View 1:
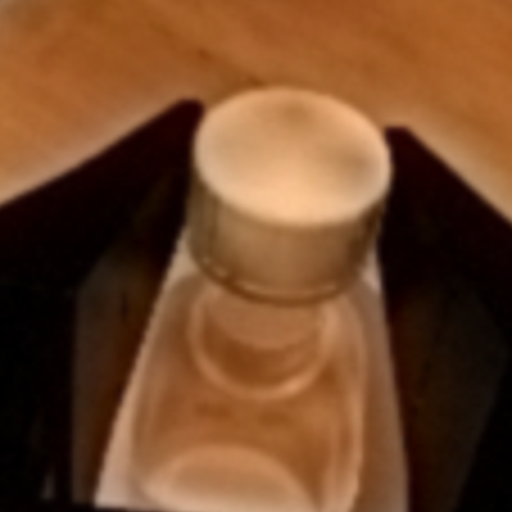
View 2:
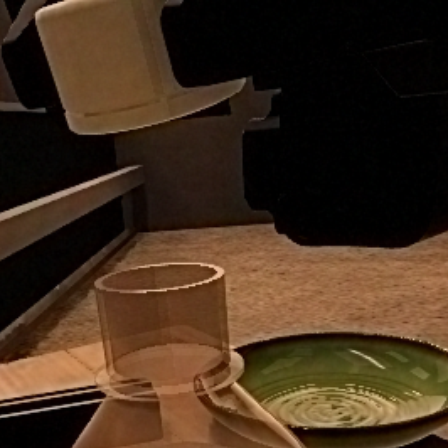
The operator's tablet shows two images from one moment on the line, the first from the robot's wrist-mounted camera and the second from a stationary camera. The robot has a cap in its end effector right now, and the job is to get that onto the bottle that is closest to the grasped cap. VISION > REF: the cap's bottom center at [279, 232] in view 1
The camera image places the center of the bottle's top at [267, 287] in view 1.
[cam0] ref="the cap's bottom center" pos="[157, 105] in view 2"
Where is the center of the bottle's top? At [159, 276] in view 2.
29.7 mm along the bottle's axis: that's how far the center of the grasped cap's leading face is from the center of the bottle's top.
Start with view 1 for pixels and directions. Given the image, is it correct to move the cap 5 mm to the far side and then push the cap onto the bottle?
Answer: Not yet. Tilt the cap's top 14 degrees to the near side, pivoting on its bottom. Then make that move, and slide it straight on.
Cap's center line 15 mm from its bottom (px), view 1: [289, 167]
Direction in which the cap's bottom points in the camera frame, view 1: [-0.10, 0.79, 0.60]
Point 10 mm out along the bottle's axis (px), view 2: [153, 222]
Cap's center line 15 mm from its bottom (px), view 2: [133, 12]
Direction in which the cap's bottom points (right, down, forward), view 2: [0.23, 0.81, 0.54]
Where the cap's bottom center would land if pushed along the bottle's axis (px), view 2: [173, 271]
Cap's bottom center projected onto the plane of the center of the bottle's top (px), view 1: [265, 309]
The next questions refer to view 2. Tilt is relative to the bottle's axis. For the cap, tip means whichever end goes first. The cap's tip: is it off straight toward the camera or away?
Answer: Away, by 11°.
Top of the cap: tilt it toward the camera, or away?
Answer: Away
